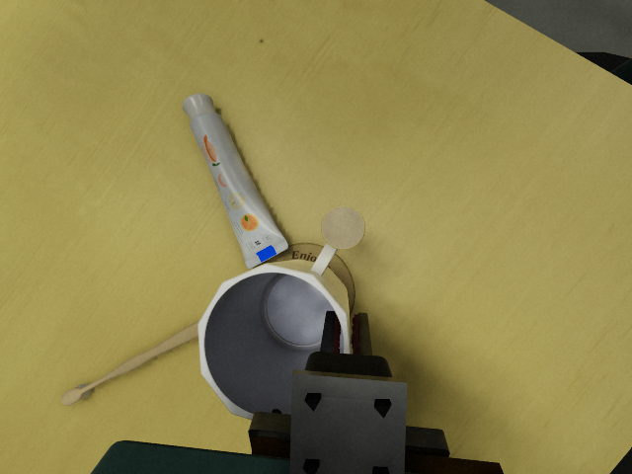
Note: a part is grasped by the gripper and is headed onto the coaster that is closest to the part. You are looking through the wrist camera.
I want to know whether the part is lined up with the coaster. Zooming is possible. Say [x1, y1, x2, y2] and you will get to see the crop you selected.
[190, 170, 440, 420]
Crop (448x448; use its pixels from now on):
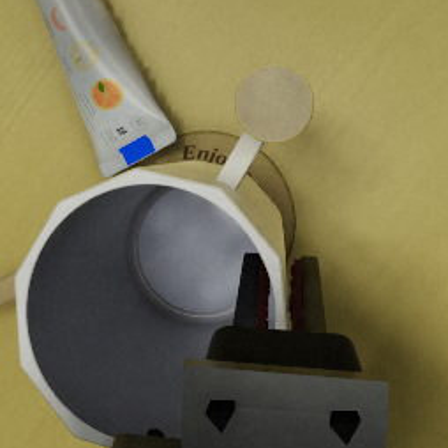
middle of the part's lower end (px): (202, 244)
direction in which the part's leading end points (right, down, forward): [0.11, 0.06, 0.99]
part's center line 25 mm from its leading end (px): (193, 255)
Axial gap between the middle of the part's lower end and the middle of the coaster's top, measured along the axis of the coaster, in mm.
Can't tell exactly from nearly end-on: roughly 16 to 45 mm. A side view would help.
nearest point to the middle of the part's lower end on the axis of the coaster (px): (196, 228)
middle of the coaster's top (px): (204, 221)
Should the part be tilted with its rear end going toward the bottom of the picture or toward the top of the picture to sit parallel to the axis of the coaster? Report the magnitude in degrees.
1 deg down
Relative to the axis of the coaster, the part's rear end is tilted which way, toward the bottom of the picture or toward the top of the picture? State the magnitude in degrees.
1 deg up
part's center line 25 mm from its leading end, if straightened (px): (192, 256)
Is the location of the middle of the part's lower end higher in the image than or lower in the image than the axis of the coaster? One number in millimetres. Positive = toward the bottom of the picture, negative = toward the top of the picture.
7.9
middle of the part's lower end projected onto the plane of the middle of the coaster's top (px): (209, 235)
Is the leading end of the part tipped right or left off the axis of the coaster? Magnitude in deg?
1 deg left
